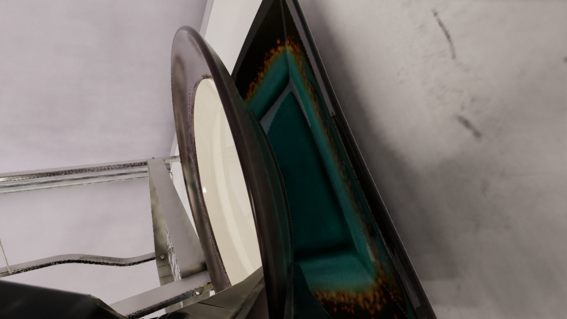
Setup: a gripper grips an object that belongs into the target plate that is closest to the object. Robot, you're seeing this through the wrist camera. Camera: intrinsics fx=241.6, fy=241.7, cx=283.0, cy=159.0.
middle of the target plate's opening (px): [262, 192]
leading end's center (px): [244, 194]
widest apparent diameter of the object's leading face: 202 px
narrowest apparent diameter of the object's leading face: 62 px
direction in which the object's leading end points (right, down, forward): [0.87, -0.18, 0.45]
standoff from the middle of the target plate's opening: 14.5 mm
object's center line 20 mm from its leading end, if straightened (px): [219, 199]
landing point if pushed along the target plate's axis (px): [261, 191]
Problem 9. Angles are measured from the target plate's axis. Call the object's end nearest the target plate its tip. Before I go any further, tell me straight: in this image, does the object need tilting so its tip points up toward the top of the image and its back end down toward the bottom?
No
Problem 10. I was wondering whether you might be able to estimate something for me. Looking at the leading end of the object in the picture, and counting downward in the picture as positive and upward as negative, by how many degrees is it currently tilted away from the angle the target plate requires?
-4°
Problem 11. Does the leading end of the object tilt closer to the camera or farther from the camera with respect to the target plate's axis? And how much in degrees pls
6° closer
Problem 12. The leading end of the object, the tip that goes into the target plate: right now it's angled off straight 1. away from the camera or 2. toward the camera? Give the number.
2
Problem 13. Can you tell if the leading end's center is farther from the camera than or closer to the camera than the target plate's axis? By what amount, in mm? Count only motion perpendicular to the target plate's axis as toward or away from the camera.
2.2 mm farther
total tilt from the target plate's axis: 7°
